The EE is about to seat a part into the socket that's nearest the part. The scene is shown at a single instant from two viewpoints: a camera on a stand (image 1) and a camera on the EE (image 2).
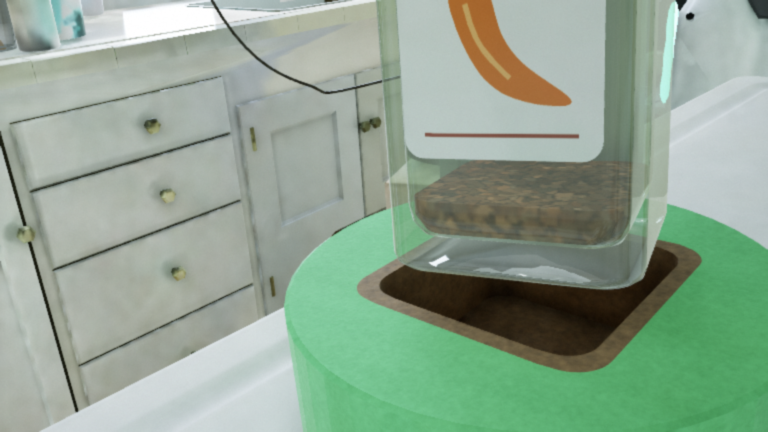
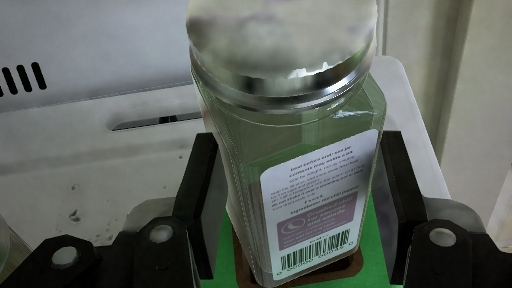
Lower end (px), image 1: [536, 244]
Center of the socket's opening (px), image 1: [528, 270]
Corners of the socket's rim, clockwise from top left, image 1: [366, 288], [494, 210], [688, 254], [580, 365]
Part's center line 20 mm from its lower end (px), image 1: [534, 135]
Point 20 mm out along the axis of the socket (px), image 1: [528, 167]
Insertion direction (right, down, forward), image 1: [0.08, 0.92, 0.38]
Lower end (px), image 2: [290, 226]
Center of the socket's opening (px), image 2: [292, 228]
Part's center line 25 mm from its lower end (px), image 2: [288, 194]
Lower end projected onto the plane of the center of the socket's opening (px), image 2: [291, 233]
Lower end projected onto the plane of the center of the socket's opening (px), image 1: [536, 267]

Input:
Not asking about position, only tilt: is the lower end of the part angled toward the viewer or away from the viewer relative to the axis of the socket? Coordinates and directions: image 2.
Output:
Away

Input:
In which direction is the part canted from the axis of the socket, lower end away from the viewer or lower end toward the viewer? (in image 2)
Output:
Away

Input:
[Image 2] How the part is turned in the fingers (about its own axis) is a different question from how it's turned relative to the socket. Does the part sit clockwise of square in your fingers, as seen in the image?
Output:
No

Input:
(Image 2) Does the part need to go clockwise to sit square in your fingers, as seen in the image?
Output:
Yes

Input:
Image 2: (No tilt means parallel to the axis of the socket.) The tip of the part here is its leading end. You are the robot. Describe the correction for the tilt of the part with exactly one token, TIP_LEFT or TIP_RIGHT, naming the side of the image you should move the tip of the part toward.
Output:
TIP_RIGHT

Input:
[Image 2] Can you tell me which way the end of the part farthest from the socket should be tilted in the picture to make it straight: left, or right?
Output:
Left

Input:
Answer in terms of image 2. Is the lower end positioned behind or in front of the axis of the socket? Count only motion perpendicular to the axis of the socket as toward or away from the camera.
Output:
In front

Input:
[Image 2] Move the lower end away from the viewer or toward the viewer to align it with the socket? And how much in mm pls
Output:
1.9 mm away

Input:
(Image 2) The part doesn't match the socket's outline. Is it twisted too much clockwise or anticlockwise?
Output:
anticlockwise

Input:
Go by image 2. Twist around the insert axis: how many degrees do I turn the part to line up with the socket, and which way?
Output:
15°, clockwise
